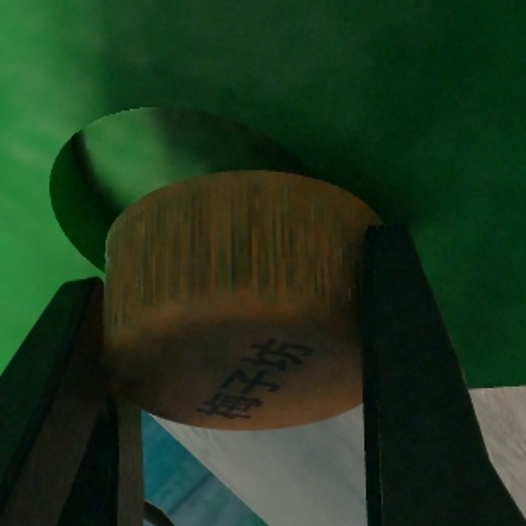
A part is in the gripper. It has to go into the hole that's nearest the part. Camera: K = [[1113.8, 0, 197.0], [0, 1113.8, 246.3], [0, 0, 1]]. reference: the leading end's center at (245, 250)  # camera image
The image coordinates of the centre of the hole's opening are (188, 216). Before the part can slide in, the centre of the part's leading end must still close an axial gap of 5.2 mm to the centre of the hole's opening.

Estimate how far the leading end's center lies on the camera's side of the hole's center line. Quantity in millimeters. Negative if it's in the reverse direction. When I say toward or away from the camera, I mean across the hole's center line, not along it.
2.8
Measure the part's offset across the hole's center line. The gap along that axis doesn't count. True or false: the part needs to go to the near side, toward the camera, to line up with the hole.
False
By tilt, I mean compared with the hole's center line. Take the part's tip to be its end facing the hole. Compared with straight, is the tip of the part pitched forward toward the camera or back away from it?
The tip is pitched forward toward the camera.
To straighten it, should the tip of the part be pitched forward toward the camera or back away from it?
The tip should be pitched back away from the camera.
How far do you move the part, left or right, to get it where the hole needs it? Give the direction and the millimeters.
7.1 mm left
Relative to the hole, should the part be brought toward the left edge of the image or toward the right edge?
It should be brought toward the left edge.
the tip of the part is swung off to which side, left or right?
left
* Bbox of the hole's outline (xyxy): [49, 106, 331, 307]
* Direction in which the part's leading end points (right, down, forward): [0.00, -0.85, 0.52]
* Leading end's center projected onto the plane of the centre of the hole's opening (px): (253, 215)
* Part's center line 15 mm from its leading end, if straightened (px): (221, 362)
